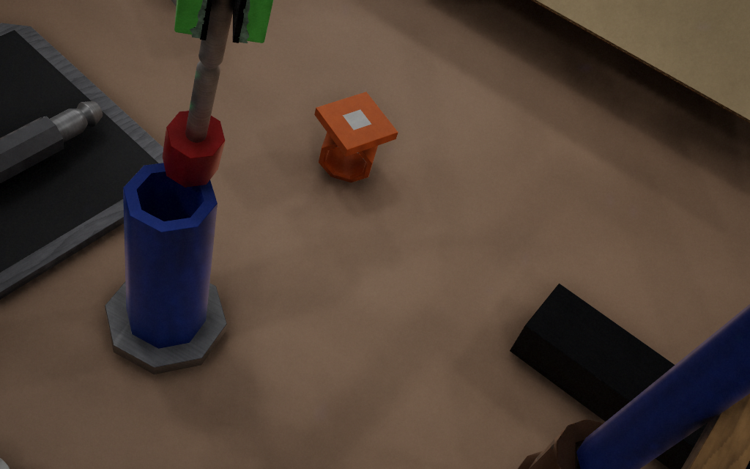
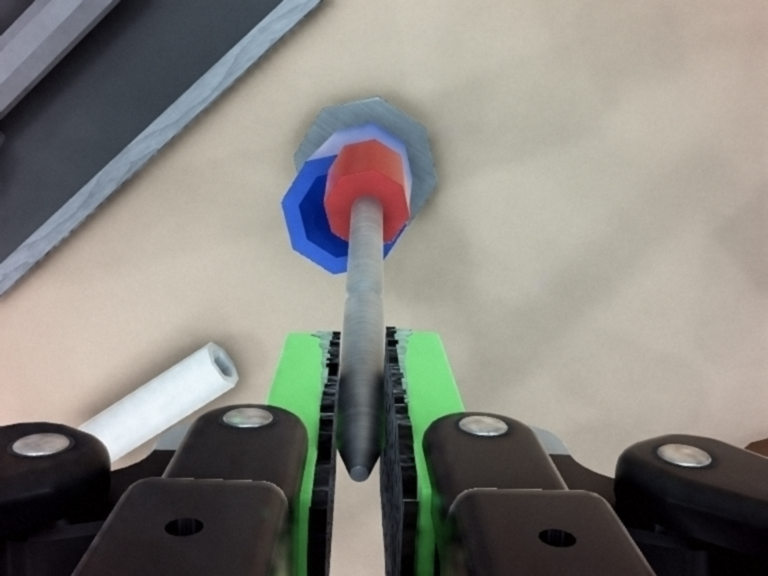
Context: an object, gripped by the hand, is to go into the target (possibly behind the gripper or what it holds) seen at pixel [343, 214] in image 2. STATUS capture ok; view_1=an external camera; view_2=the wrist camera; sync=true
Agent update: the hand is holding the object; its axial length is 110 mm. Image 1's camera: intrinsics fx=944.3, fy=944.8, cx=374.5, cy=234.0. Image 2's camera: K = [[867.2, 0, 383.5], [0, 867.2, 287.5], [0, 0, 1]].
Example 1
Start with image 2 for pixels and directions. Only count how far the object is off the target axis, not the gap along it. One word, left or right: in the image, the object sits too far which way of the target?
right

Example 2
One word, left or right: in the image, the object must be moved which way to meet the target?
left

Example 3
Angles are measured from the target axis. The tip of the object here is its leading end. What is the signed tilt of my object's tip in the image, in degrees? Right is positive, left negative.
-3°

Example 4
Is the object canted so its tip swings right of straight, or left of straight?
Left

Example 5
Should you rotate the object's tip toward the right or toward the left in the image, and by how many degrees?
Toward the right, 3°

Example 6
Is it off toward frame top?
Yes

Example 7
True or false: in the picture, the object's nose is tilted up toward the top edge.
True
